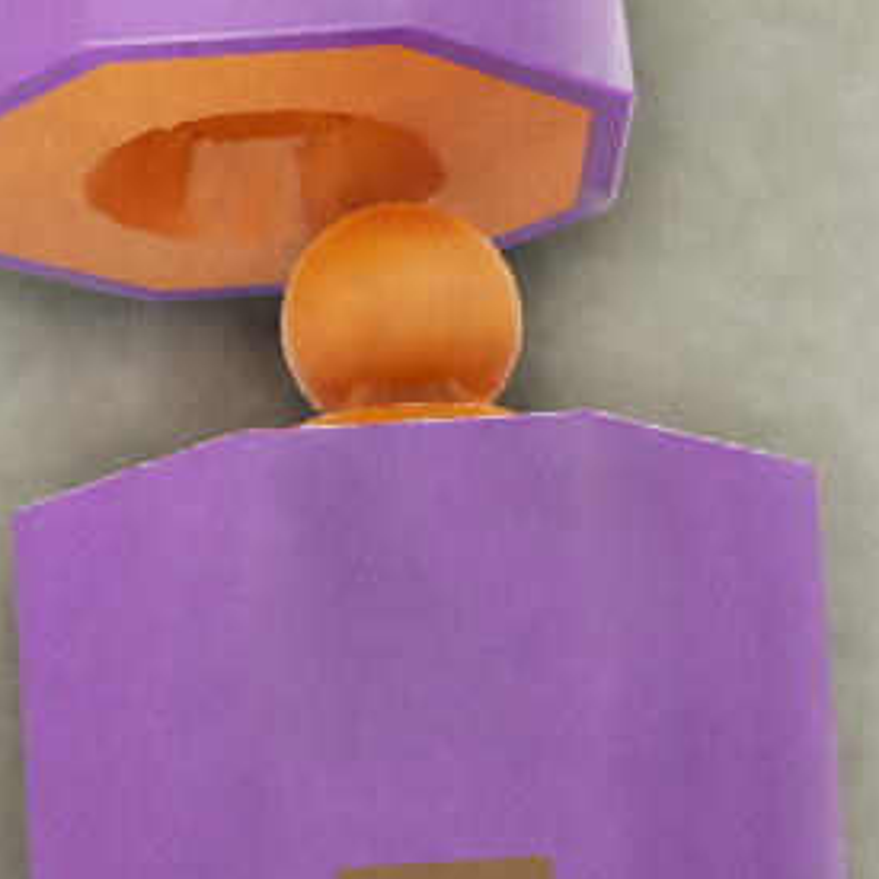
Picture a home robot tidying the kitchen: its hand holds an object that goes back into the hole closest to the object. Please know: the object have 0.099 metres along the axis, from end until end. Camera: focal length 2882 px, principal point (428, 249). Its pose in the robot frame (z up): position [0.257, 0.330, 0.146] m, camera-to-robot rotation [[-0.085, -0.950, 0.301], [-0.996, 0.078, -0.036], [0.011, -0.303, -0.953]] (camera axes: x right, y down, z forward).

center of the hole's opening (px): (267, 177)
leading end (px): (394, 210)
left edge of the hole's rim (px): (90, 189)
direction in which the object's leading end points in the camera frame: [-0.06, -0.94, 0.33]
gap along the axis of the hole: 2.9 mm
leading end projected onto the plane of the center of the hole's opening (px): (390, 152)

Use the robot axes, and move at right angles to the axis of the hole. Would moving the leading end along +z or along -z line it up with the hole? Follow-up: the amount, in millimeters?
-z, 2.3 mm

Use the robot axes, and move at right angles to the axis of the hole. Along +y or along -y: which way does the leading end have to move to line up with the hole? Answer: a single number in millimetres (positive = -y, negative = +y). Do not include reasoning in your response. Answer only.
-5.8

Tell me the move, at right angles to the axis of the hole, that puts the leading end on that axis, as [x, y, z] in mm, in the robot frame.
[0.0, 5.8, -2.3]

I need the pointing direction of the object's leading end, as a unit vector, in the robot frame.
[1.00, -0.02, -0.03]

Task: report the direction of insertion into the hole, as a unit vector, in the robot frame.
[1.00, -0.01, -0.02]

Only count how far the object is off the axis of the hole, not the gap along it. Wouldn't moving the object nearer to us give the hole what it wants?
No
